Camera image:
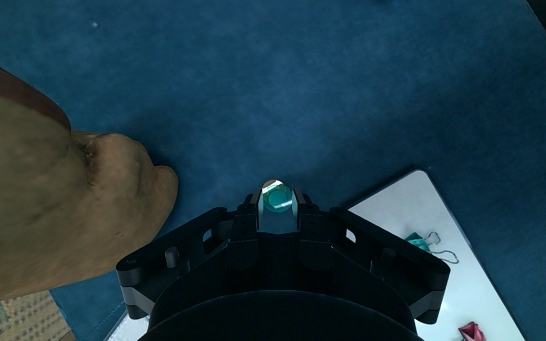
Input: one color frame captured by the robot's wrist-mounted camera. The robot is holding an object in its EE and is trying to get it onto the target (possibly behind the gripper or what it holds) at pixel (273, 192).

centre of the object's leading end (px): (277, 196)
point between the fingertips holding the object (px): (277, 200)
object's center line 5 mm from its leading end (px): (277, 199)
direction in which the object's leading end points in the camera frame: [0.02, -0.32, 0.95]

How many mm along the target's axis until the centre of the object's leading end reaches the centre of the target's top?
Unclear from nearly end-on: roughly 24 to 45 mm. A side view would settle it.
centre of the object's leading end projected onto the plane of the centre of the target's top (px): (277, 192)
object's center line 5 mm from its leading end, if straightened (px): (277, 197)

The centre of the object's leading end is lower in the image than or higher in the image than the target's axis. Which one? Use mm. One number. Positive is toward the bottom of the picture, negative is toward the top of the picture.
0

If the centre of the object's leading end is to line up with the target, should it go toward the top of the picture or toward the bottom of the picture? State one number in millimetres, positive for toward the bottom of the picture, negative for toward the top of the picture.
0

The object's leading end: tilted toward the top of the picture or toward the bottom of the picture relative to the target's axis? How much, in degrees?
Unclear from this view: probably between 31° up and 1° up. A closer look or another angle would help.

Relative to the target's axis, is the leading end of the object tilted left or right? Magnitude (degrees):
Can't tell exactly from this view: probably between 17° left and 12° right. I'd look again from closer, or from another side.
